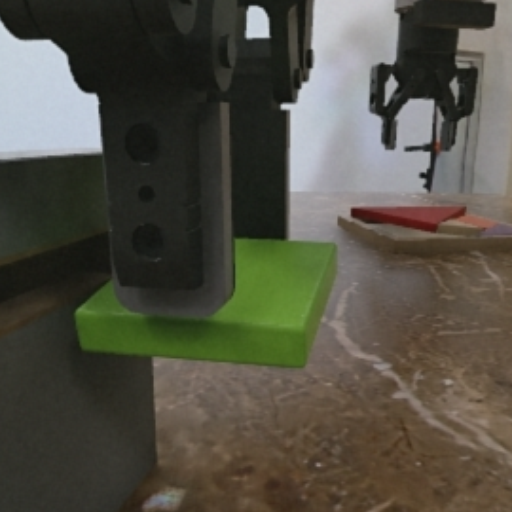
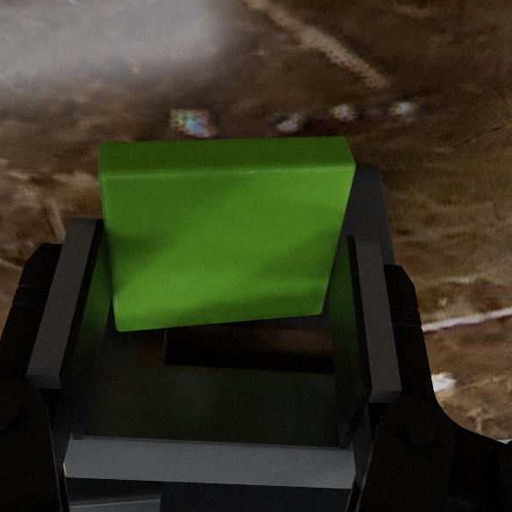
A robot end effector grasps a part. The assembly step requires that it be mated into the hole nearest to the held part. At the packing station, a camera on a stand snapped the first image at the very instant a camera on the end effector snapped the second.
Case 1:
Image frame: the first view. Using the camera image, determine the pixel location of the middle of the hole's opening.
[66, 271]

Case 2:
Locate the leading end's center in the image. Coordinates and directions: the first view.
[124, 285]

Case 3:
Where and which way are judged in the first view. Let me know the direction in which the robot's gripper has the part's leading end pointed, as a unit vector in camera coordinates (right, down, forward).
[-0.97, -0.07, 0.22]

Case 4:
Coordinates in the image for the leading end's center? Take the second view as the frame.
[219, 308]

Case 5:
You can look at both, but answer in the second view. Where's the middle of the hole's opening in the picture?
[269, 349]

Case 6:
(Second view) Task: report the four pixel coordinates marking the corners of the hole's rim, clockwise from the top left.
[166, 322], [369, 335], [374, 376], [160, 364]

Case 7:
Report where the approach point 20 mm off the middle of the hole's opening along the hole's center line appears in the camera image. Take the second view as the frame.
[278, 297]

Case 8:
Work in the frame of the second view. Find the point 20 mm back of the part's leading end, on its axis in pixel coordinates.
[224, 252]

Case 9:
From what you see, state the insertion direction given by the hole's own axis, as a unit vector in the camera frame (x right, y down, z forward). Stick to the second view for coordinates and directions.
[-0.13, 0.69, 0.71]

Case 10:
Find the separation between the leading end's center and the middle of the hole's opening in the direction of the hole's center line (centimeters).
0.7 cm

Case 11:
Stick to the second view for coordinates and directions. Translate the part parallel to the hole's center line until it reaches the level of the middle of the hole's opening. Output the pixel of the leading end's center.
[218, 326]

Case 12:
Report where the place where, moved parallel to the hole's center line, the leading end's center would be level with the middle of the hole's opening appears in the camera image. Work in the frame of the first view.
[96, 283]

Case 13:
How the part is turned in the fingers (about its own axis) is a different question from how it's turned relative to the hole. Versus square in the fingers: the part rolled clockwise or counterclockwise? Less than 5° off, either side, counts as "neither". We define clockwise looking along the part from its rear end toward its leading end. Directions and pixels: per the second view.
counterclockwise

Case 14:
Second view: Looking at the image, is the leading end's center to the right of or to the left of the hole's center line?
left

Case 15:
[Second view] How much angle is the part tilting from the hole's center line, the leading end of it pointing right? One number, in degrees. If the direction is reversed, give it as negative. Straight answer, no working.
0.4

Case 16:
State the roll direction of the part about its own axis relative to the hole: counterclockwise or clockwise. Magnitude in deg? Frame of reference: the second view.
counterclockwise, 10.3°

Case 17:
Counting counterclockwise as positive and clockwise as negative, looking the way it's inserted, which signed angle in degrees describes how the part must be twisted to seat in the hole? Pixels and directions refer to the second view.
-10.3°

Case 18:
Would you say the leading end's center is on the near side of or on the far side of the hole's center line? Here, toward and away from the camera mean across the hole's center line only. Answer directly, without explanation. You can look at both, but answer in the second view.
far side

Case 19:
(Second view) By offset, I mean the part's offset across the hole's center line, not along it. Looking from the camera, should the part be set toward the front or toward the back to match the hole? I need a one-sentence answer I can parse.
It should be set toward the front.
